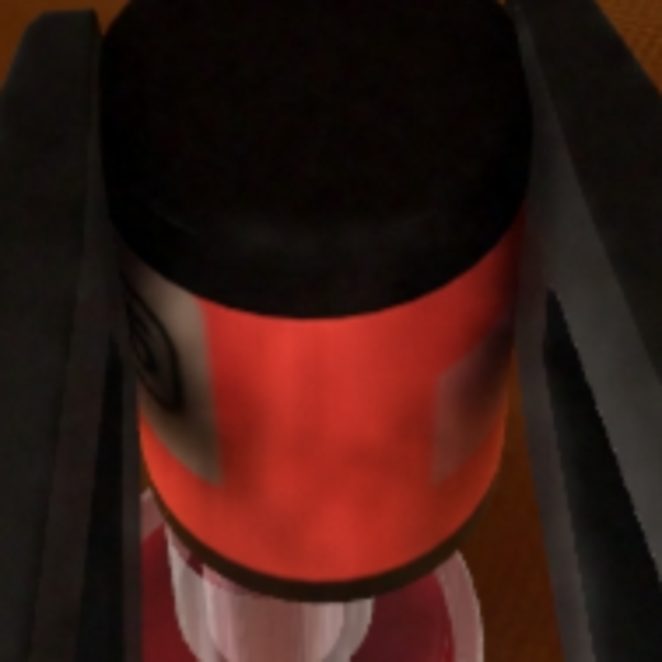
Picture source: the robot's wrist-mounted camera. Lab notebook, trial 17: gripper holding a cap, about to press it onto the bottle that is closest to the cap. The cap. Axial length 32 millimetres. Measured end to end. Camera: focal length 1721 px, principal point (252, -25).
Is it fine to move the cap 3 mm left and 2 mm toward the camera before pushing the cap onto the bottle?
Yes. It's already straight, so go ahead.

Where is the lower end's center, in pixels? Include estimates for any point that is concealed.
(322, 436)

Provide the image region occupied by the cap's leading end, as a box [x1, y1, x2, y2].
[144, 294, 500, 603]

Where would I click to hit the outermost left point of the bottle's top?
(162, 504)

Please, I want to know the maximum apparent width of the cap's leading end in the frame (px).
357 px

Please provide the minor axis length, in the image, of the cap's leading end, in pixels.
308 px

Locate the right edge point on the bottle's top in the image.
(375, 497)

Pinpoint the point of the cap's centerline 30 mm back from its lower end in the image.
(310, 91)

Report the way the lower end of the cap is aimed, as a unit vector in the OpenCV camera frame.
[0.05, 0.74, 0.67]

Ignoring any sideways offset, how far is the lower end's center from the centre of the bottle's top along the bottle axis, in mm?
4 mm

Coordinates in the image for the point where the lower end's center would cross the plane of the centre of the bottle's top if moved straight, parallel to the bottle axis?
(322, 476)

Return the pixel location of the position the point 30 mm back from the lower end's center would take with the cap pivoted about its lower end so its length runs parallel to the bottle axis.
(315, 84)

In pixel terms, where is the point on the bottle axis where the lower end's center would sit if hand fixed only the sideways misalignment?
(266, 460)

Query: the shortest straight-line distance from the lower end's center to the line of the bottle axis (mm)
4 mm
